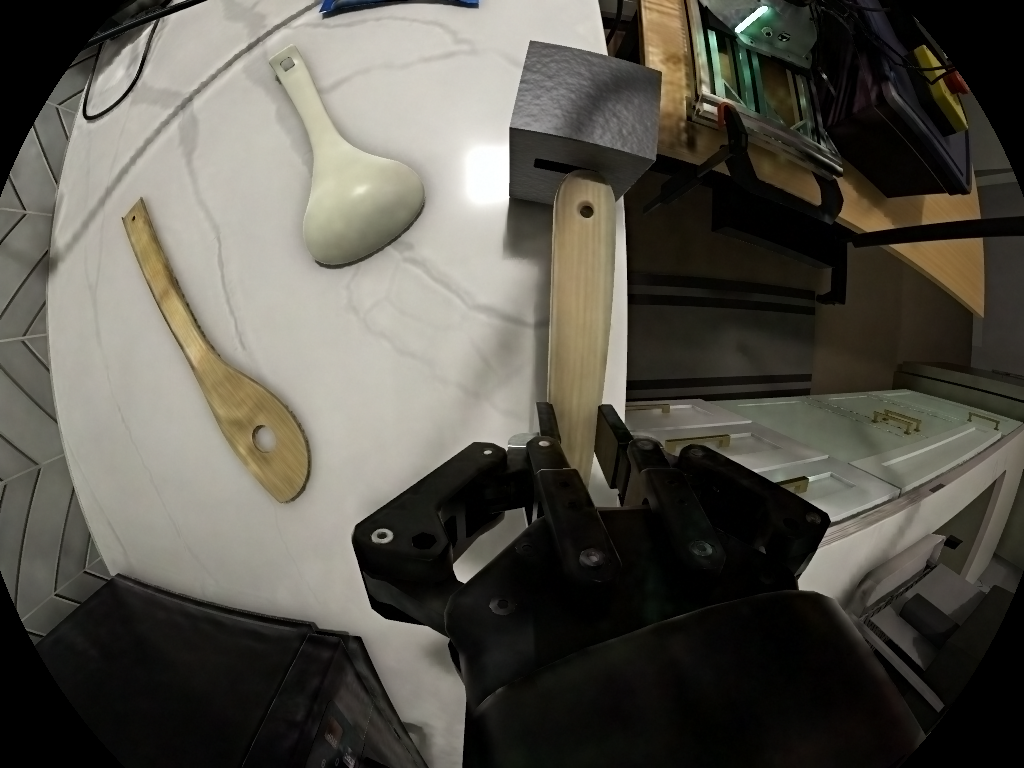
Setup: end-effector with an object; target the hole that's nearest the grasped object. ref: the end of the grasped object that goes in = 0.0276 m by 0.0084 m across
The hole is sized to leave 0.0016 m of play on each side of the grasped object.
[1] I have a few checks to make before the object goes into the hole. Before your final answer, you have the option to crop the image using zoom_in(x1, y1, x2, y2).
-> zoom_in(420, 130, 710, 420)
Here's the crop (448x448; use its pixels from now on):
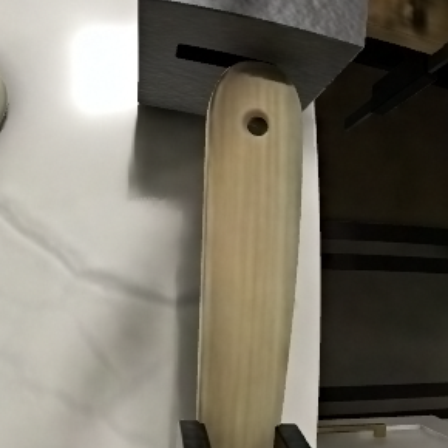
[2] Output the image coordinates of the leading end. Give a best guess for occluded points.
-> x=256, y=64
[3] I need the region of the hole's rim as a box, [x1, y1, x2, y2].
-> [174, 42, 278, 77]
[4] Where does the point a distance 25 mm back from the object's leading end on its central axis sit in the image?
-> x=253, y=142
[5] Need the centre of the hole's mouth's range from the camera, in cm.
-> 18.7 cm
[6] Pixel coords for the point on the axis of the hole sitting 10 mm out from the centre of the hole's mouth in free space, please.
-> x=220, y=88
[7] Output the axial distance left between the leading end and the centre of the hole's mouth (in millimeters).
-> 2.5
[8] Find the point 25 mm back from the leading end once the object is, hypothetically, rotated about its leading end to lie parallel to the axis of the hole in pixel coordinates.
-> x=244, y=141
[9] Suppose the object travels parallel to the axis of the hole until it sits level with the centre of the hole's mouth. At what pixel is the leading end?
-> x=257, y=57
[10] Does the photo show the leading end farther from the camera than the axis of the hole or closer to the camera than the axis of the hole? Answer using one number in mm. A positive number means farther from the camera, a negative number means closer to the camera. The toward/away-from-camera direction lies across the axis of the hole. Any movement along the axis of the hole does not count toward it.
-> -6.1
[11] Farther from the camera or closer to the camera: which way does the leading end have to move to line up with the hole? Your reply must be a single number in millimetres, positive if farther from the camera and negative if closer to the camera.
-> 6.1
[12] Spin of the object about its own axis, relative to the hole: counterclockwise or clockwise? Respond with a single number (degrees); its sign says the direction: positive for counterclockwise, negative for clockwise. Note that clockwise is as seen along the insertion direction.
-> -1
